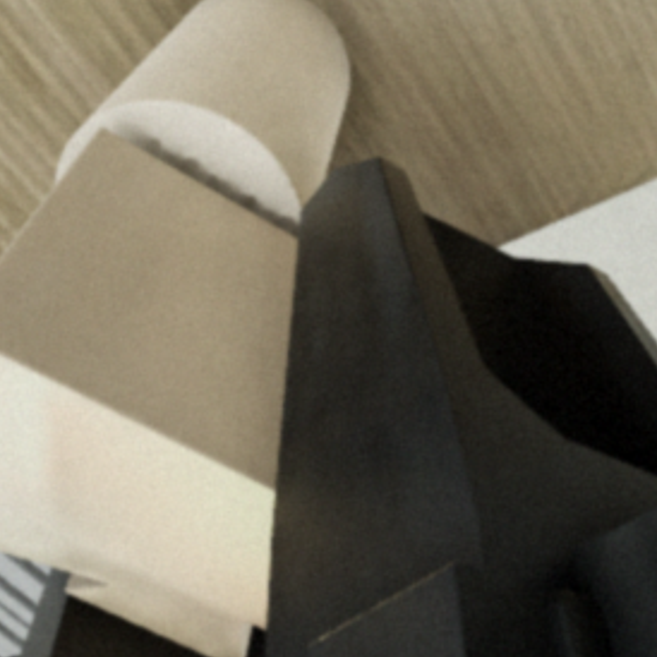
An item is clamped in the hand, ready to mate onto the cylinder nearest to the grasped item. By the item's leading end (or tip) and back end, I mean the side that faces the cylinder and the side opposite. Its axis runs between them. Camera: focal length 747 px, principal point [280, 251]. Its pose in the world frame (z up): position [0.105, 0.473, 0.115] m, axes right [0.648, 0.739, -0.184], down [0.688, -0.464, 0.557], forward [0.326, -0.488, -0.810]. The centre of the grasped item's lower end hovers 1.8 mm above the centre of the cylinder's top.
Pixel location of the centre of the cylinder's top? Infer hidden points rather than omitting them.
[176, 222]
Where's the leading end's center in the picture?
[316, 331]
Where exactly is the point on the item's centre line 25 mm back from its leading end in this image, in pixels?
[275, 521]
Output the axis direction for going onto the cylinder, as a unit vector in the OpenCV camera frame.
[0.18, -0.56, 0.81]
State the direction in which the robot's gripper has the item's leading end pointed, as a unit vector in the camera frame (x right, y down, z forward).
[0.18, -0.61, 0.77]
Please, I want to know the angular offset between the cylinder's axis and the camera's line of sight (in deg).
37.1°
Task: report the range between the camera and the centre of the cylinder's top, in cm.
8.6 cm
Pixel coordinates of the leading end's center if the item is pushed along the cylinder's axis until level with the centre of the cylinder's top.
[318, 321]
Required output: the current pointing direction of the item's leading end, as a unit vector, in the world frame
[-0.05, 0.05, -1.00]
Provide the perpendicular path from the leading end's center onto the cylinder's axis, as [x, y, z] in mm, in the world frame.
[-20.0, -4.6, 0.0]
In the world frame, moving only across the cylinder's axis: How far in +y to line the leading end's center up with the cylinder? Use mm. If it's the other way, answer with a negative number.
-4.6
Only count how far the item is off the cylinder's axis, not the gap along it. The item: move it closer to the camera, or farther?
Closer
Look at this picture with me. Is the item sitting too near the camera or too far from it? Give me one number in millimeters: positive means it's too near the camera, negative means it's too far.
-6.3 mm
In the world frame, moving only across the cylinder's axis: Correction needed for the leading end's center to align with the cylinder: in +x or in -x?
-x
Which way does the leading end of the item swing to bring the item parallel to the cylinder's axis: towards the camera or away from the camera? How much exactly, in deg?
Away, 3.9°
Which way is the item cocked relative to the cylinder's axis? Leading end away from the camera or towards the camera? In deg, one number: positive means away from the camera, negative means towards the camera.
-3.9
